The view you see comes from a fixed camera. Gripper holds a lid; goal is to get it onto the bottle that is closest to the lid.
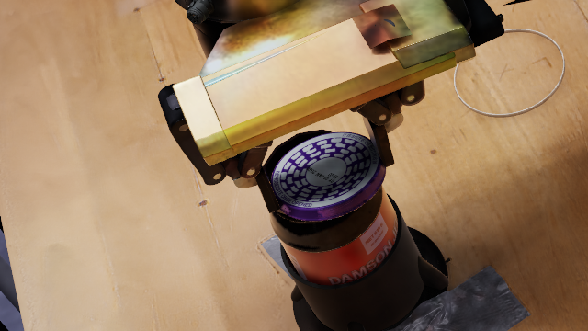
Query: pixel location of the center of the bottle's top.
(308,169)

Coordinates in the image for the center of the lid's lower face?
(329,180)

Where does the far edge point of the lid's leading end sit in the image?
(312,148)

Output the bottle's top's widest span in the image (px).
102 px

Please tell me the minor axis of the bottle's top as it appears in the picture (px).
76 px

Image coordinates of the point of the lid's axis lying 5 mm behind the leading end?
(327,174)

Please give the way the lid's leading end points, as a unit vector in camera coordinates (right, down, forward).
[0.28, 0.74, 0.61]

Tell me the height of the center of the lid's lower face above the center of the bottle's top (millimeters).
11.6 mm

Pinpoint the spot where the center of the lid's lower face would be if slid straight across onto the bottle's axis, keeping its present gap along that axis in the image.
(302,157)

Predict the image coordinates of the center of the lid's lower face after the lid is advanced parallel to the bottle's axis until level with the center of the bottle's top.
(335,192)

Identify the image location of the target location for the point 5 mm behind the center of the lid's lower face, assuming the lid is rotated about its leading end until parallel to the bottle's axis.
(327,175)

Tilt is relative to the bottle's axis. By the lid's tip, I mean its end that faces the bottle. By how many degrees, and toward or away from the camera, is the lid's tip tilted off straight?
10 degrees, toward the camera.

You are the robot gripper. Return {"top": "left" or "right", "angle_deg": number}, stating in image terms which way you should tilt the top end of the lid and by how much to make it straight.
{"top": "left", "angle_deg": 5}

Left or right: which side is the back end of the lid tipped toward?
Right

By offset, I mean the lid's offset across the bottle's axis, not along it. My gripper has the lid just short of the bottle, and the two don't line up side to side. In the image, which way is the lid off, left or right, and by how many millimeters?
Right, 8.2 mm

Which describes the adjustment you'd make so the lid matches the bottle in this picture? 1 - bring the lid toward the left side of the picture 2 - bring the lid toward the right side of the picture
1

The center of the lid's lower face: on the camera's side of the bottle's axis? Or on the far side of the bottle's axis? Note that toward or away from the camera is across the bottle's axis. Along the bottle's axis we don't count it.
Camera's side
